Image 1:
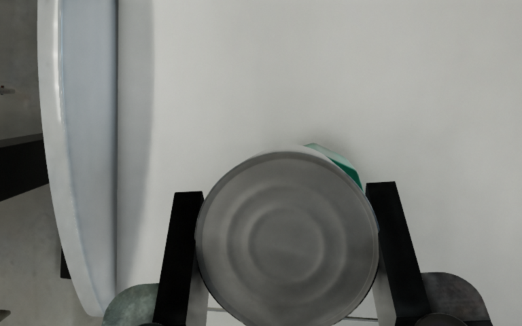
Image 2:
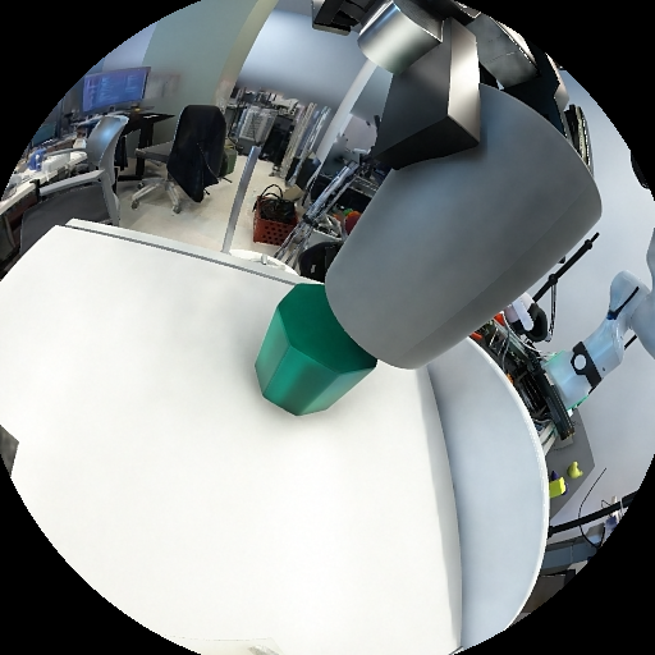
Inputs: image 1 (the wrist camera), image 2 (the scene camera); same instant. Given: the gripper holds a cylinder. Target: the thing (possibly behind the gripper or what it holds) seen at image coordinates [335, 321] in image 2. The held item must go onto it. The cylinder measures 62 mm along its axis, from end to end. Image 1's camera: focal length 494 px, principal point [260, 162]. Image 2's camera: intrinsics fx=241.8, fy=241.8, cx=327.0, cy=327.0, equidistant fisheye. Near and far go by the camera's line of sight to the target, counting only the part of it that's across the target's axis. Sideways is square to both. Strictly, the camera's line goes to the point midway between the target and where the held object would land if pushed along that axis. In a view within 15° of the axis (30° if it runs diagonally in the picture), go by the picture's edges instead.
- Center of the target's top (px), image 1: [315, 206]
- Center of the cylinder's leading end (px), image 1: [289, 204]
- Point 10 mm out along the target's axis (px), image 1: [316, 212]
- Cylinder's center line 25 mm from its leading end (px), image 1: [288, 217]
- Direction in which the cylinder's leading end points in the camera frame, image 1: [0.07, -0.07, 1.00]
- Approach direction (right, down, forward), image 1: [0.06, -0.14, 0.99]
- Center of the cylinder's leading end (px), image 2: [386, 307]
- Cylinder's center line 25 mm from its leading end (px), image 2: [439, 250]
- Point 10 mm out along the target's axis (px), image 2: [349, 301]
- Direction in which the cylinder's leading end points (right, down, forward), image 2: [-0.43, 0.54, 0.72]
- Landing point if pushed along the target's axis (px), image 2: [361, 336]
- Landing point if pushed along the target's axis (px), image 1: [289, 196]
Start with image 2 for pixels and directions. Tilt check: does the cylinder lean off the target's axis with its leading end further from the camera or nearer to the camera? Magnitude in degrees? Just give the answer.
3° further
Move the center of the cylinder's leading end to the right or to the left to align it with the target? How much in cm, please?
1.0 cm left
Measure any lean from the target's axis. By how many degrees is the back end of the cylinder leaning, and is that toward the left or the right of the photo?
3°, toward the right.
